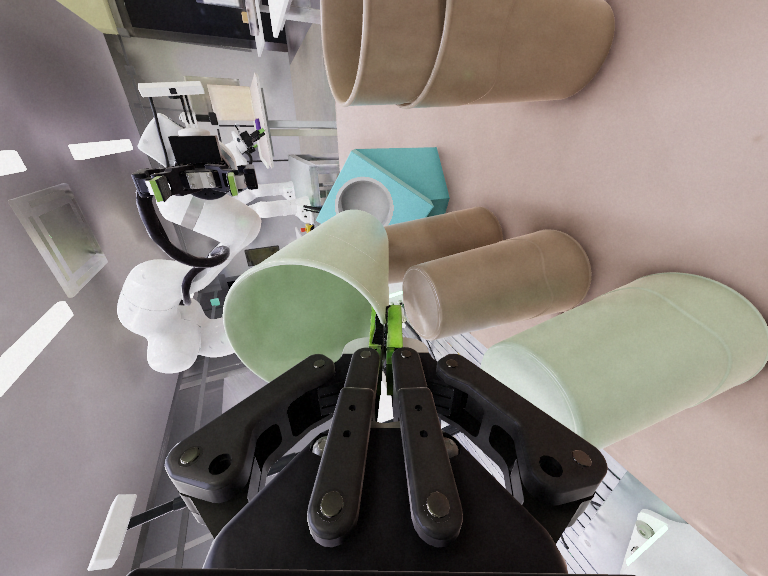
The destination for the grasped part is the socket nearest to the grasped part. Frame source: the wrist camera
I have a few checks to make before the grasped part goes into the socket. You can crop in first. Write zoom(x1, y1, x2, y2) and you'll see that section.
zoom(260, 140, 520, 400)
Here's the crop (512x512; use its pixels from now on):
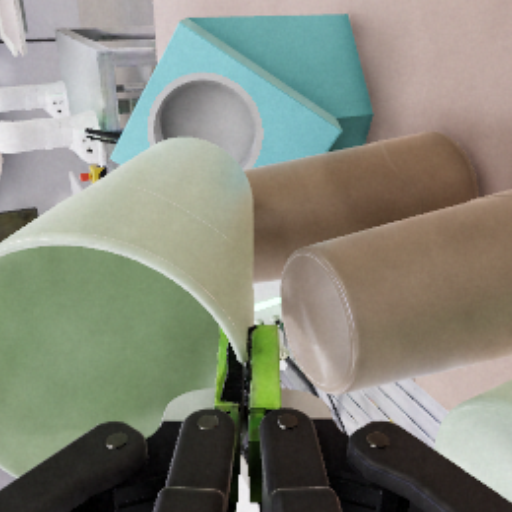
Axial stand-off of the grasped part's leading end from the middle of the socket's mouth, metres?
Unclear from nearly end-on: probably 0.0810 to 0.1220 m. A look from the side would settle it.
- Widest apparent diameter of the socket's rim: 106 px
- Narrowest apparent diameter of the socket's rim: 101 px
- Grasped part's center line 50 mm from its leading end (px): (170, 236)
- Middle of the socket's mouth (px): (205, 134)
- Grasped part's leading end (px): (189, 200)
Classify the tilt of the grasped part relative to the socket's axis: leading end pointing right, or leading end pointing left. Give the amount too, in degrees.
Right, 3 degrees
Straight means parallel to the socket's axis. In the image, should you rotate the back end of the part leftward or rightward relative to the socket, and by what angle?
Rightward, 3°
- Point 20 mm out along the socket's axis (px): (202, 141)
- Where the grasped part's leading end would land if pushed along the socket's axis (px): (208, 143)
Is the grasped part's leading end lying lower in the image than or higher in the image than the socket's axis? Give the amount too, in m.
Lower, 0.0063 m
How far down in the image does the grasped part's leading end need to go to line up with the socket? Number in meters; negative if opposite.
-0.0063
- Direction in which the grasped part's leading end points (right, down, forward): [0.08, -0.46, 0.88]
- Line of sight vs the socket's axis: 15 degrees
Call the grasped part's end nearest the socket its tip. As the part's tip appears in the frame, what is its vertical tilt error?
Tip tilted down
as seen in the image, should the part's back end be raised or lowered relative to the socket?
it should be lowered.
